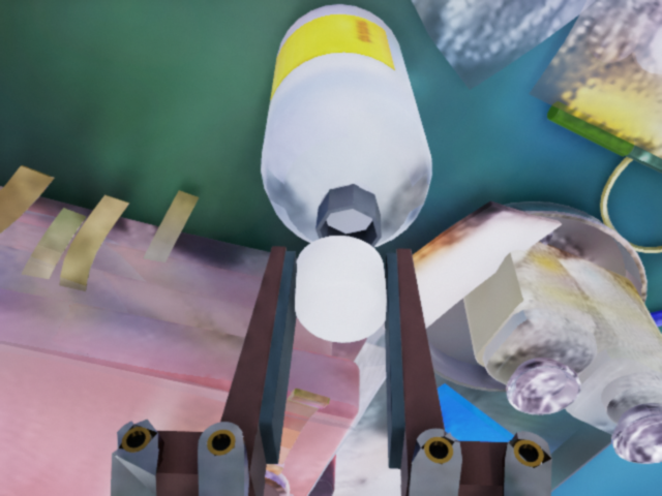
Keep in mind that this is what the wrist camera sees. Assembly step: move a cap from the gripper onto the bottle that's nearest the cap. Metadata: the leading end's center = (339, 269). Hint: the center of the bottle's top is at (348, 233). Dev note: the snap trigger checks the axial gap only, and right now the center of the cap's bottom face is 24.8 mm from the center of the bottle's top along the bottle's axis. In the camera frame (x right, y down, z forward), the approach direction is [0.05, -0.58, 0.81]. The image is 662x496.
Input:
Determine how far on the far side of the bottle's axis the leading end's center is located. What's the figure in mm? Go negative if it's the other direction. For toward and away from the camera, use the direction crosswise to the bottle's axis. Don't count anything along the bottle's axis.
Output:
-2.9
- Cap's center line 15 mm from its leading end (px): (338, 303)
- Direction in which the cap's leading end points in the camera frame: [0.04, -0.66, 0.75]
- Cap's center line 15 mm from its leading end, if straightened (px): (338, 300)
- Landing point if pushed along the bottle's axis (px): (342, 226)
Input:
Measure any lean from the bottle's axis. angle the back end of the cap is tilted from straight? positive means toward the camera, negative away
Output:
-5°
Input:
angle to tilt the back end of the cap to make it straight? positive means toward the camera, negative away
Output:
+5°
